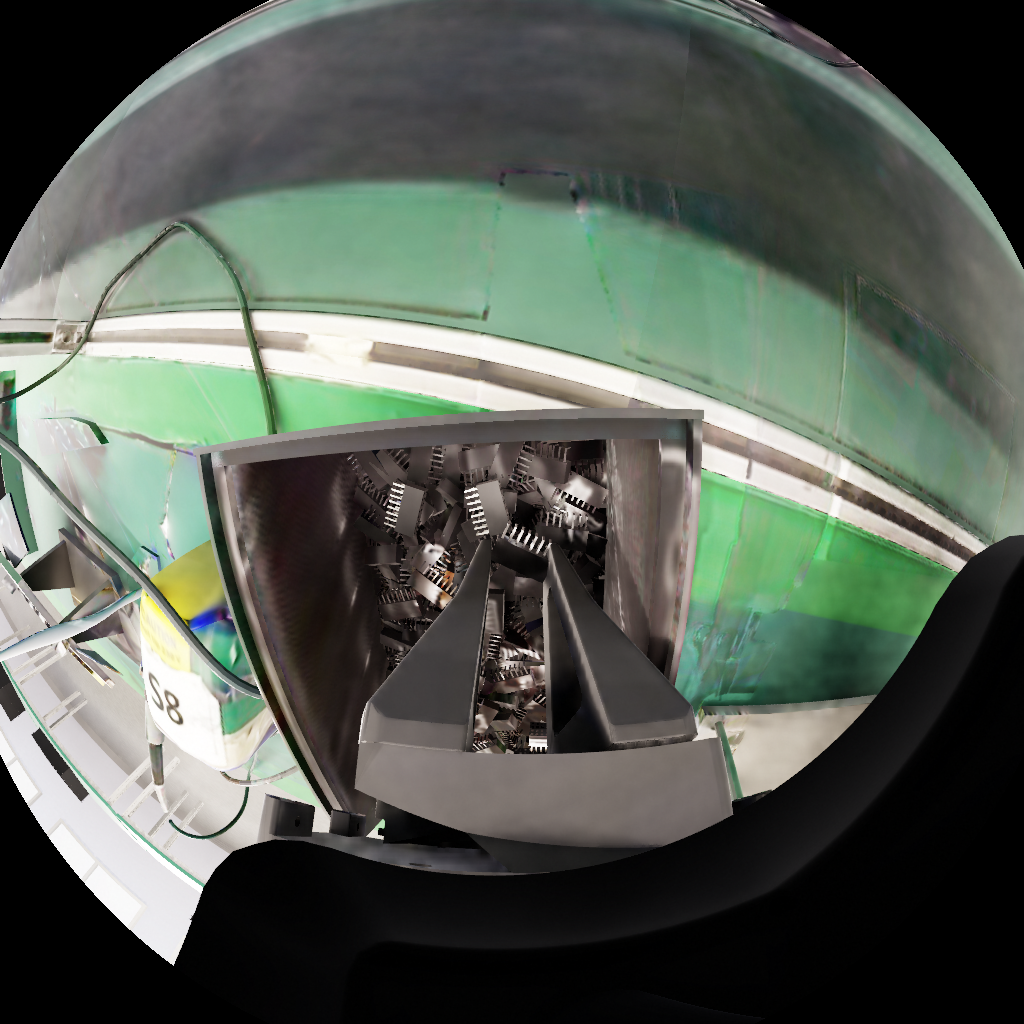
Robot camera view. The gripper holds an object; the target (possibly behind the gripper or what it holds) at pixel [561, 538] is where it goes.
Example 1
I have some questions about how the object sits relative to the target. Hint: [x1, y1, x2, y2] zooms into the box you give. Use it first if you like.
[430, 460, 620, 650]
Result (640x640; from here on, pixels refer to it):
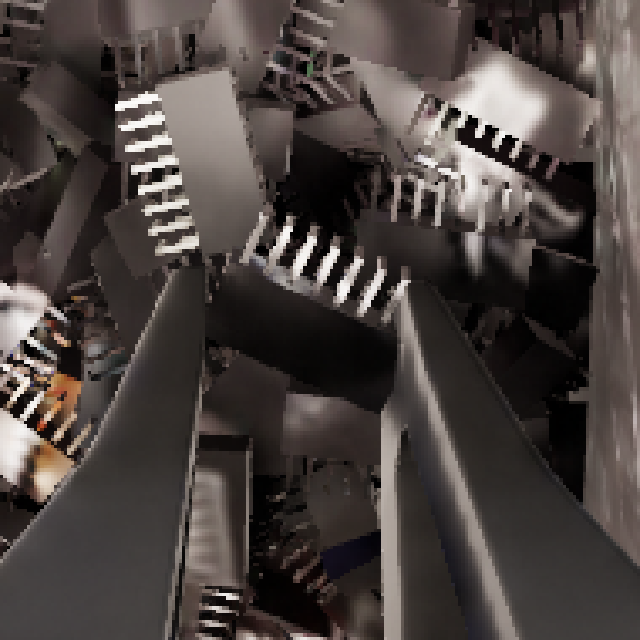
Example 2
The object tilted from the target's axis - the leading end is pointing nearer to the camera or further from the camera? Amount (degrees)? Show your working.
If it were straight, the object would be seen about 20° from end-on
It's seen about 21° from end-on
Its tail end leans 21 - 20 = 1° further from the camera, so its leading end points nearer to the camera
Final answer: 1° nearer
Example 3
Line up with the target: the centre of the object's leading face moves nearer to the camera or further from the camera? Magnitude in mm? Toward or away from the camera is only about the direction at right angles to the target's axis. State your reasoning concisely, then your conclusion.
Leading end at [320, 299], target at [442, 265]
Gap along the axis ≈ 19.3 mm
Pushed straight on, it lands at [331, 243]
Its miss has a component of 15.5 px nearer to the camera
Scale that way ≈ 8.16 px/mm
Offset = 15.5 / 8.16 = 1.9 mm
Final answer: 1.9 mm further
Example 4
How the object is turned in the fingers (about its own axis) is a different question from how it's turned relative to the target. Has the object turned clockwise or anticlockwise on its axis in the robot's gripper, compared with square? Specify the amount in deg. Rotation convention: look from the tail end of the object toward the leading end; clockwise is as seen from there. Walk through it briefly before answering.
Across its leading end, its midline runs from [229, 257] to [410, 340]
Square in the fingers, that would run from [220, 288] to [419, 309]
So it's rolled about 20° clockwise
Final answer: 20° clockwise
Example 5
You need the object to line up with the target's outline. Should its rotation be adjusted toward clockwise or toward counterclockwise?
It should be adjusted toward counterclockwise.
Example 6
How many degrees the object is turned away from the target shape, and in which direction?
19° clockwise
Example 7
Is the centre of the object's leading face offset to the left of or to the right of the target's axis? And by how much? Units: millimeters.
13.2 mm left
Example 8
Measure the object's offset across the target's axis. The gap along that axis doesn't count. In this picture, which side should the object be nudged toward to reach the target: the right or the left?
It should be nudged toward the right.
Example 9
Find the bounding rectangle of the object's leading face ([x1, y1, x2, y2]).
[202, 202, 428, 390]
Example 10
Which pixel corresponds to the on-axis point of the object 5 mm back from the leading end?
[317, 317]
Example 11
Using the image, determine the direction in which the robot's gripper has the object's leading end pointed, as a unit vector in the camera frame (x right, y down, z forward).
[0.09, -0.27, 0.96]
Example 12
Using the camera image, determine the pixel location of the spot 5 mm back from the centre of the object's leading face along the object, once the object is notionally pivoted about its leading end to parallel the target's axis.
[316, 316]
